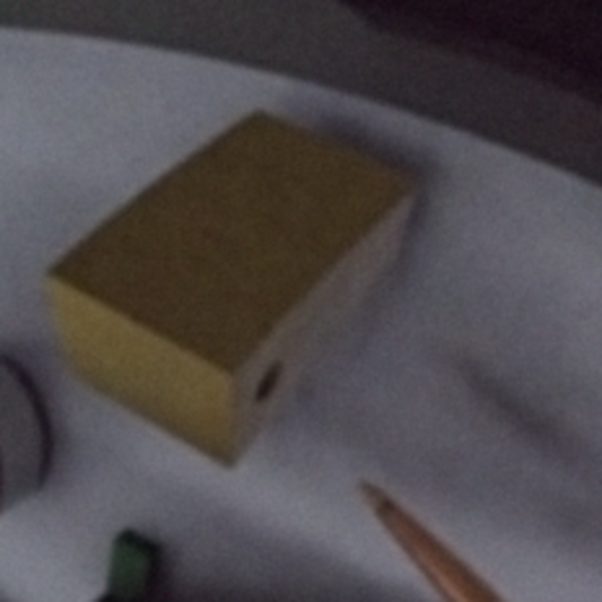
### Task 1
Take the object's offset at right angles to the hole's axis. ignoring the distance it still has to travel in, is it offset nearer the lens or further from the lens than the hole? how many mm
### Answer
further from the lens, 6.7 mm

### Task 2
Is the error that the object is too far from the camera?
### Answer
Yes

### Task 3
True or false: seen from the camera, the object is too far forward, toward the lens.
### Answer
False

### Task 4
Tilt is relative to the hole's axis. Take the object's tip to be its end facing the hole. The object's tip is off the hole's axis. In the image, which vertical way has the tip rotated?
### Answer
Up

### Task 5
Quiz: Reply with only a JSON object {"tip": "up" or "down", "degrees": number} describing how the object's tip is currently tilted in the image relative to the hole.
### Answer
{"tip": "up", "degrees": 16}

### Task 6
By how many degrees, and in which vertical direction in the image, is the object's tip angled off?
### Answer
16° up

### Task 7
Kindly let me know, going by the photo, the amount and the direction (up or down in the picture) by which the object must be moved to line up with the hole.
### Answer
Up, 7.6 mm

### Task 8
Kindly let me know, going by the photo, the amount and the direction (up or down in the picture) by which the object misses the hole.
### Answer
Down, 7.6 mm

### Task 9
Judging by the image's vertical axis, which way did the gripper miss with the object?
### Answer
Down
